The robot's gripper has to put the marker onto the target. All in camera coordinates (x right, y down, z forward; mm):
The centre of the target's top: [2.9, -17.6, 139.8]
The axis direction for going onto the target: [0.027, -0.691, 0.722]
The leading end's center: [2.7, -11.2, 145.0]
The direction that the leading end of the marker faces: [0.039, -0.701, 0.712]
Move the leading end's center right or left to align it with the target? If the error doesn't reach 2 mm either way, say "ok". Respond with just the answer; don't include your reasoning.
ok
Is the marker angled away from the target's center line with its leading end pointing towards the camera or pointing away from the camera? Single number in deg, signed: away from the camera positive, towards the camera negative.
-1
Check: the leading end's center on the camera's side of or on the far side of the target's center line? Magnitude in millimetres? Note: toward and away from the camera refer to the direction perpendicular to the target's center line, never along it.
Far side, 8.2 mm
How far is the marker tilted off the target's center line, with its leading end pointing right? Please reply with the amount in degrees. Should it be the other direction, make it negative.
+1
